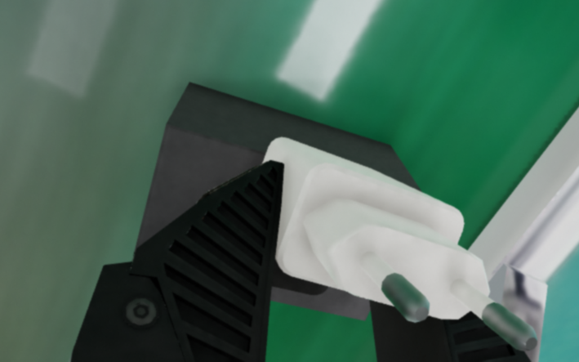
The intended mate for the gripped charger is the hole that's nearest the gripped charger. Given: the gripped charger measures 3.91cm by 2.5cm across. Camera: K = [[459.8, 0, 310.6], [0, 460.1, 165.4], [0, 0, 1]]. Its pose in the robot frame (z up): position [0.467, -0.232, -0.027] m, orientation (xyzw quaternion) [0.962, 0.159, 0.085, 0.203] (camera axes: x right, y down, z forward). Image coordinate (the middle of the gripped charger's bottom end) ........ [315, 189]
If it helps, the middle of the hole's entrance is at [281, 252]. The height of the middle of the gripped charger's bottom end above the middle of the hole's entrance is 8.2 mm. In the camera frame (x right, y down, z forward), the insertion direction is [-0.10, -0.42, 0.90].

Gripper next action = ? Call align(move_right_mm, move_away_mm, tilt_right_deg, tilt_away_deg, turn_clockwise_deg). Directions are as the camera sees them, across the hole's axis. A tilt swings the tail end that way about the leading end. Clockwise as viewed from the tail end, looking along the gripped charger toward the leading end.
align(-14.5, 28.2, -10, 14, -4)
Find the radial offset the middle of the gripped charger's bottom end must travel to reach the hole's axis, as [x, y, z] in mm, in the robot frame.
[-0.8, -31.7, 0.0]
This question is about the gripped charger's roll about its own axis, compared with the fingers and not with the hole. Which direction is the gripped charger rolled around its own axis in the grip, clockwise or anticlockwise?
Anticlockwise
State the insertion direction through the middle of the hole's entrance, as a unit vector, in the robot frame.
[0.00, 0.00, -1.00]
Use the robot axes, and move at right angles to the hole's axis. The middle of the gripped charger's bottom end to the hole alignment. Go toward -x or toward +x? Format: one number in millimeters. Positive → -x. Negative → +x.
1
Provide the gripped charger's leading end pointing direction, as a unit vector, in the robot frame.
[-0.05, -0.29, -0.96]
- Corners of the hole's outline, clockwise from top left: [232, 201], [353, 232], [323, 297], [209, 272]
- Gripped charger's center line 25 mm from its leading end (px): [338, 209]
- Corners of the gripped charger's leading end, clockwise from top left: [272, 132], [382, 172], [355, 241], [245, 207]
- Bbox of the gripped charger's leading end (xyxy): [245, 132, 382, 241]
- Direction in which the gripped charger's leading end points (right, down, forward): [-0.24, -0.16, 0.96]
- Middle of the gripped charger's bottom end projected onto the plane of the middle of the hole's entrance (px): [313, 178]
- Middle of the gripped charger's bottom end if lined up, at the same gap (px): [282, 266]
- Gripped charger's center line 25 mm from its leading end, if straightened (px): [325, 232]
